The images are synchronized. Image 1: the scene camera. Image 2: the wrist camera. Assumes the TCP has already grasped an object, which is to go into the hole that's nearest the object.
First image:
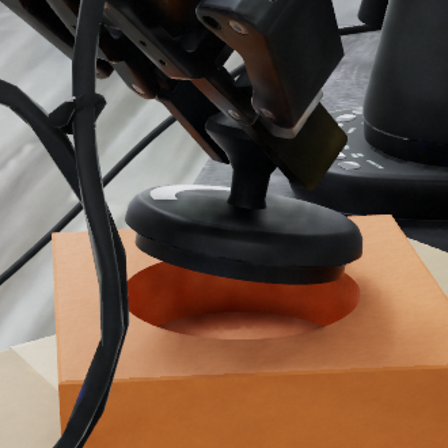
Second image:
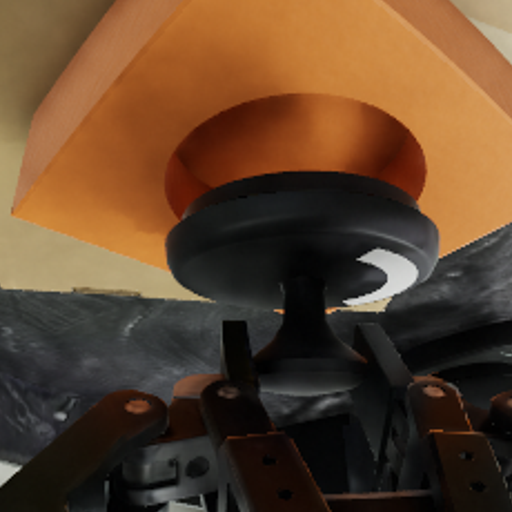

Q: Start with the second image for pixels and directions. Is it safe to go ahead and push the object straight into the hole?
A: No. Tilt the object's tail end 3° to the right and 12° toward the viewer, pivoting on its leading end. Shift the object 1 mm toward the viewer. Then slide it straight in.
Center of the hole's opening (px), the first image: (238, 291)
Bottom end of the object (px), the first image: (238, 255)
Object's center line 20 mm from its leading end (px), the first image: (247, 196)
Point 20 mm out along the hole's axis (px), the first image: (237, 235)
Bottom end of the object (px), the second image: (301, 225)
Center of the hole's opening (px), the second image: (296, 189)
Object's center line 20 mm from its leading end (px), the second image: (304, 293)
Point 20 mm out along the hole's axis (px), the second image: (301, 246)
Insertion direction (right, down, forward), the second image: [0.00, -0.90, 0.44]
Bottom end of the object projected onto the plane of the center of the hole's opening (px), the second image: (298, 190)
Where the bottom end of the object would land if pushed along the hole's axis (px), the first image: (238, 291)
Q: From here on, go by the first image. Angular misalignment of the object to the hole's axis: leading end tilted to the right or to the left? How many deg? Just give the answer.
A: 9° left
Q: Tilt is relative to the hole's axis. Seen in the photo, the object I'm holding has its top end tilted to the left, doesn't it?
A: No
